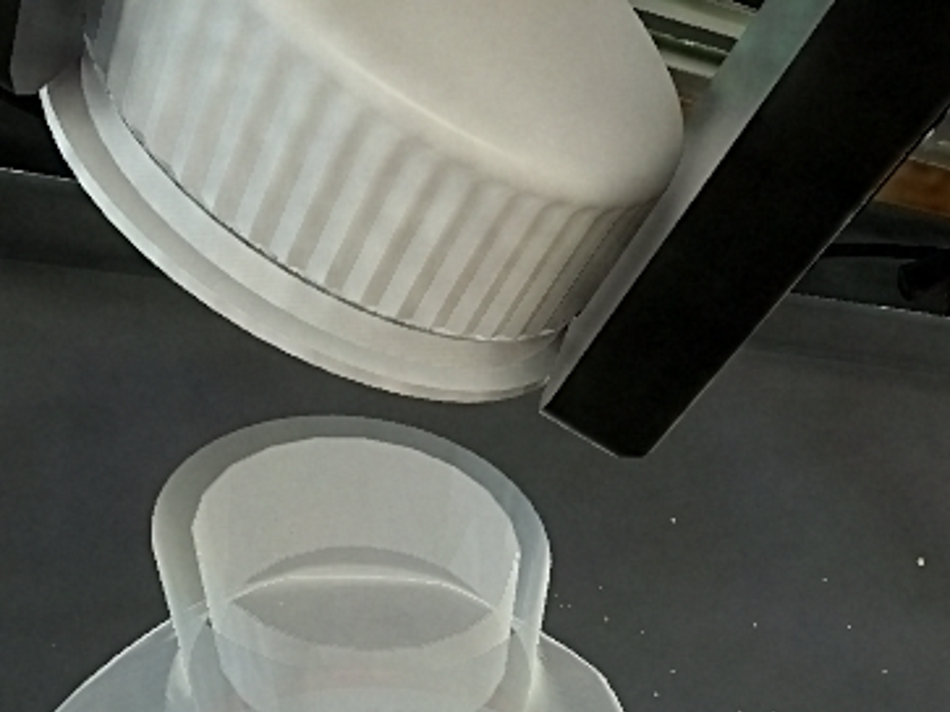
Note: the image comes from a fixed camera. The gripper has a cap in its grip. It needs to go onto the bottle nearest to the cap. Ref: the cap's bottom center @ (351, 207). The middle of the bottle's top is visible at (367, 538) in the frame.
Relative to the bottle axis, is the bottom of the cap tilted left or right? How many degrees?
Left, 18 deg
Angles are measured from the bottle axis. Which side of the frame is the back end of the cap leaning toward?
Right
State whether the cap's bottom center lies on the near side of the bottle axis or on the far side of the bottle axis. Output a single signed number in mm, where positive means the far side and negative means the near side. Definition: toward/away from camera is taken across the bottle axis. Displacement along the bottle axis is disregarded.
-0.1
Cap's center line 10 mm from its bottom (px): (415, 70)
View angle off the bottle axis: 41 deg
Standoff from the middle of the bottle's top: 28.8 mm
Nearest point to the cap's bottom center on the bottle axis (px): (356, 207)
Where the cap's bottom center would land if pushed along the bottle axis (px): (364, 539)
